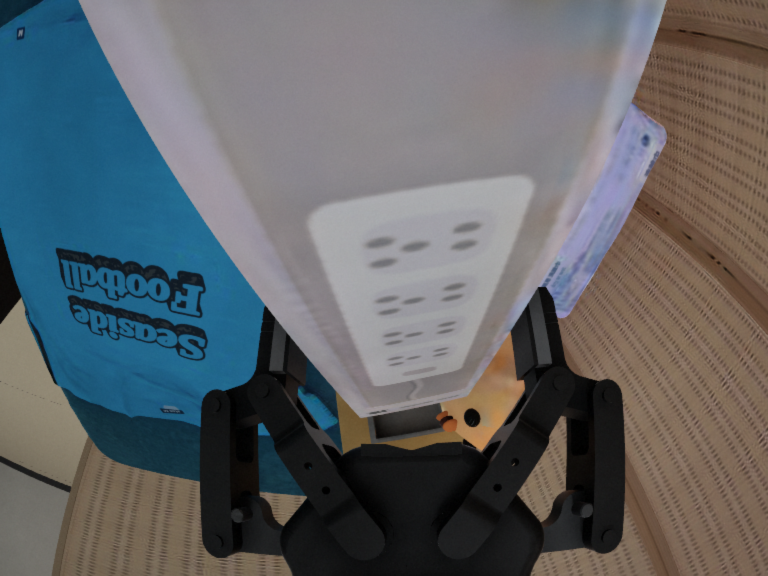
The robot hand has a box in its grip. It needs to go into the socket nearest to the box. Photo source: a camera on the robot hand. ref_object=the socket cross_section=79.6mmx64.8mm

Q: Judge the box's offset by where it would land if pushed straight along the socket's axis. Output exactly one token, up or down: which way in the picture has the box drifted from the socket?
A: up
